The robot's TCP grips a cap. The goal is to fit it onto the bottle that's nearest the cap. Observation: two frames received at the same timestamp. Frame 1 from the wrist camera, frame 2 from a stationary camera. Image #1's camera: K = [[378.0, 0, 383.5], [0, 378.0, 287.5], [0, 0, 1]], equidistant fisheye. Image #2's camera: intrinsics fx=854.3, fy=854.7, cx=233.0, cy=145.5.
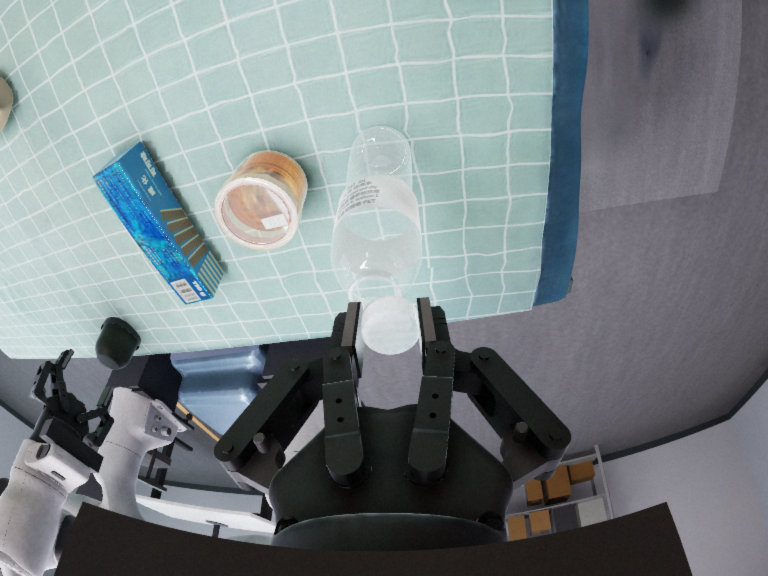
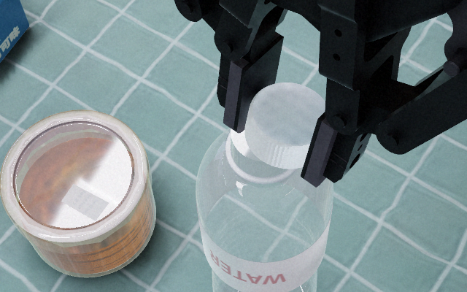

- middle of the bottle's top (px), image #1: (374,313)
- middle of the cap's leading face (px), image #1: (390,317)
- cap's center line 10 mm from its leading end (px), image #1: (390,329)
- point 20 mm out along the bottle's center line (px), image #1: (372,342)
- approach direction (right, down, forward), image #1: [0.01, -0.71, 0.71]
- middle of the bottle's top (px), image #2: (264,130)
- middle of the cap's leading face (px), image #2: (285,135)
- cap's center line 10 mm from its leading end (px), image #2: (289,119)
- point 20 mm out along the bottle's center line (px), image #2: (264,103)
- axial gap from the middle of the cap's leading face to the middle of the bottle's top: 0.0048 m
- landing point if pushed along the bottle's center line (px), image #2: (284,141)
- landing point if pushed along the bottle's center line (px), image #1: (390,311)

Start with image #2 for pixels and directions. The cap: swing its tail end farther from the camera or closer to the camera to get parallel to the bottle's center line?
closer

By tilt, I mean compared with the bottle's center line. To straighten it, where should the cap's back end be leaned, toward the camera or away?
It should be leaned toward the camera.

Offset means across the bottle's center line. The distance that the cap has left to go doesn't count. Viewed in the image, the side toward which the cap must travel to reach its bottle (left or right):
Left

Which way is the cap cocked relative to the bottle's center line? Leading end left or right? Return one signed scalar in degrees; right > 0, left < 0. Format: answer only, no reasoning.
-7

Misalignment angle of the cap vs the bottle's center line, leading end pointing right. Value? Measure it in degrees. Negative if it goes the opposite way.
-7

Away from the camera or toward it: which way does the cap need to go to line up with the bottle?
away

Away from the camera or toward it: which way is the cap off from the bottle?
toward

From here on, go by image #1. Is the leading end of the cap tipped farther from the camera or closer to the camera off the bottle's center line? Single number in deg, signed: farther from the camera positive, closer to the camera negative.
11

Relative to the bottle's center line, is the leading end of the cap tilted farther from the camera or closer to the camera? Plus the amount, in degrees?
farther, 11°
